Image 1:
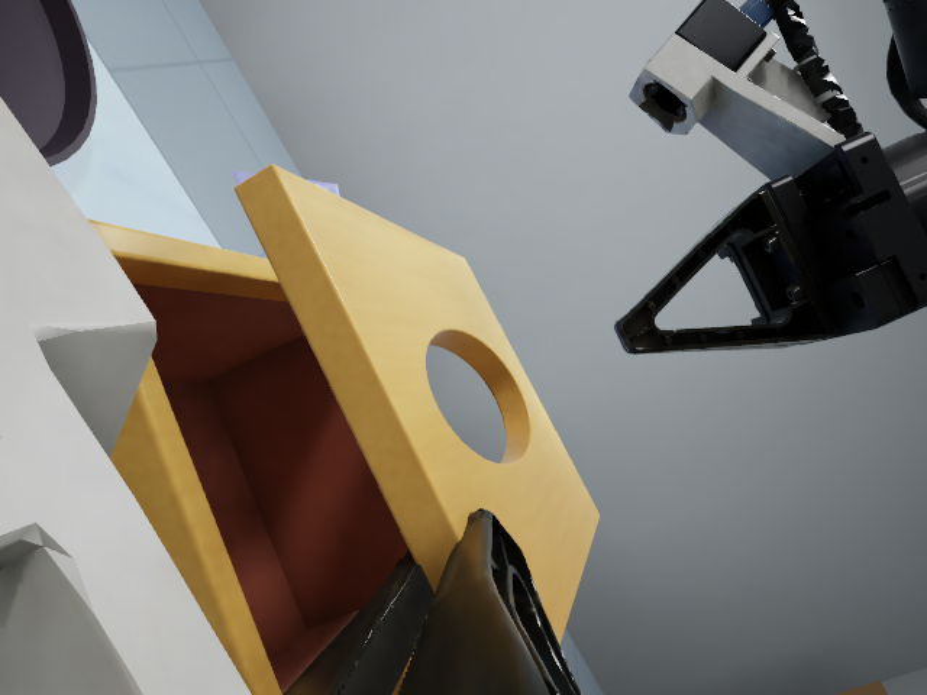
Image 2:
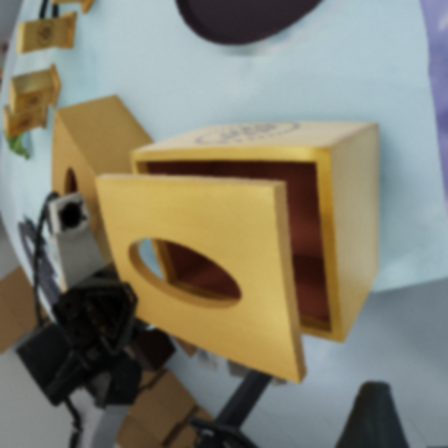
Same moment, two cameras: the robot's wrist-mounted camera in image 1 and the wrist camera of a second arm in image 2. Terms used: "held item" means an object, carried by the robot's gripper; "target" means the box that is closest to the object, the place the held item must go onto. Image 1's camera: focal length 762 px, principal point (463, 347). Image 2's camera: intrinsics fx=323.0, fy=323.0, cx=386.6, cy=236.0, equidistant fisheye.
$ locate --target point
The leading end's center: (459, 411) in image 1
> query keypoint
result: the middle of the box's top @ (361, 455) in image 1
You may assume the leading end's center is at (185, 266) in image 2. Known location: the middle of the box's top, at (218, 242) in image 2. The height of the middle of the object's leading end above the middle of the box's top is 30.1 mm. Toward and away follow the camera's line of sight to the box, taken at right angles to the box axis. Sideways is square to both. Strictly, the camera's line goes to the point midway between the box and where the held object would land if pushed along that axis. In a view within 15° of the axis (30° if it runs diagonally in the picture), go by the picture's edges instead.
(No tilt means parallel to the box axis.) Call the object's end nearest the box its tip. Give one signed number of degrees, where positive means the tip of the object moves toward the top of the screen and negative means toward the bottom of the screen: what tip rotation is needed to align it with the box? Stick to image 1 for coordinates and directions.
4.1
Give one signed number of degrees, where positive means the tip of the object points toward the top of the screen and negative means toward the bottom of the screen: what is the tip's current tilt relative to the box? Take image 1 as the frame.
-4.1
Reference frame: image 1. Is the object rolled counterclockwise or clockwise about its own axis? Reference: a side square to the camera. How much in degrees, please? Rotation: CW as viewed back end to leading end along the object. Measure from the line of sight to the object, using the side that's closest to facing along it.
2.5 deg clockwise
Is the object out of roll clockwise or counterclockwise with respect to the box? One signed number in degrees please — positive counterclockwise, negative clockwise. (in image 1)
-0.4
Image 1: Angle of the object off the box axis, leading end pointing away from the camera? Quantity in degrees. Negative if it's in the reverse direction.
-0.4
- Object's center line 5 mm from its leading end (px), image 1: (475, 403)
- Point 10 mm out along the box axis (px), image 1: (393, 441)
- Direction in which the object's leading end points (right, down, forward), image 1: [-0.86, 0.47, 0.21]
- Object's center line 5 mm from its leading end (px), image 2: (179, 270)
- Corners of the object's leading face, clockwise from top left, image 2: (105, 173), (286, 181), (307, 372), (141, 309)
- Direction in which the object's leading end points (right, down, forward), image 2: [0.24, -0.38, 0.90]
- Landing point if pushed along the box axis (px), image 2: (218, 242)
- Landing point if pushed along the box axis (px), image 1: (361, 454)
